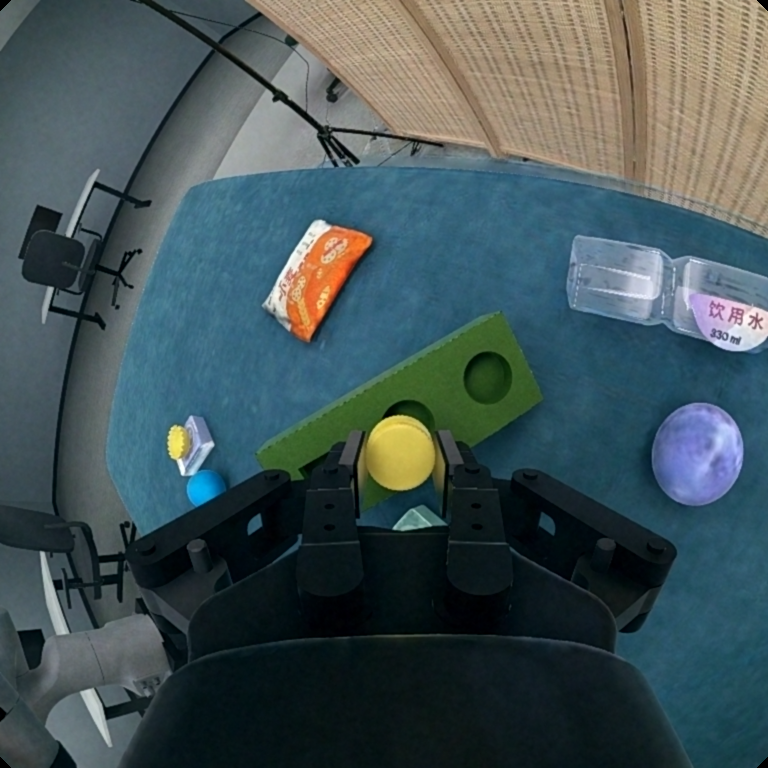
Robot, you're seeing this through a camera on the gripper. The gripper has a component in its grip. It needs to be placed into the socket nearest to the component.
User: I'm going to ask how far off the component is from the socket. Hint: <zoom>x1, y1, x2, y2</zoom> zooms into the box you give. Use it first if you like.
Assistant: <zoom>310, 350, 480, 520</zoom>
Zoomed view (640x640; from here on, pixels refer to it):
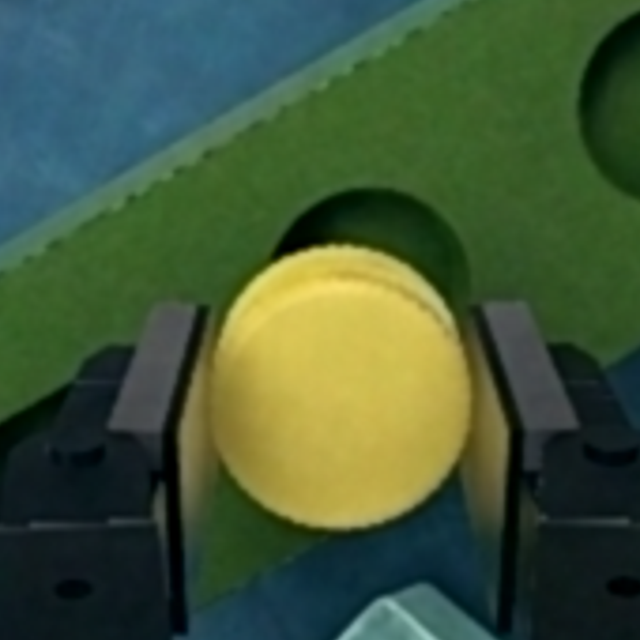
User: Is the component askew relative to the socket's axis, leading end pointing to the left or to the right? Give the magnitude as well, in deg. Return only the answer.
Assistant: 8 degrees right
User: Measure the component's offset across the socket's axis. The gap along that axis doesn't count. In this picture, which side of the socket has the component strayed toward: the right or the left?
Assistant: It has strayed toward the left.
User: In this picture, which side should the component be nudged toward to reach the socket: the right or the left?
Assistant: It should be nudged toward the right.
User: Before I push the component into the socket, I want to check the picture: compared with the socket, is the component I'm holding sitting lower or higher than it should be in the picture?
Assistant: lower
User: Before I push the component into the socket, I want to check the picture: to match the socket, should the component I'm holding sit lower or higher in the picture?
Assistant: higher
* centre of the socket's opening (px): (369, 290)
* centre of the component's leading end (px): (339, 365)
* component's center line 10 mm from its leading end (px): (339, 385)
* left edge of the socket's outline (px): (264, 293)
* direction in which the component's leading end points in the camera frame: [0.04, -0.07, 1.00]
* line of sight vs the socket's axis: 15 degrees
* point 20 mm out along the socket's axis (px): (394, 319)
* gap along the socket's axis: 34.1 mm
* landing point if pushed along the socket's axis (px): (304, 308)
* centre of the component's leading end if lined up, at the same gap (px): (416, 344)
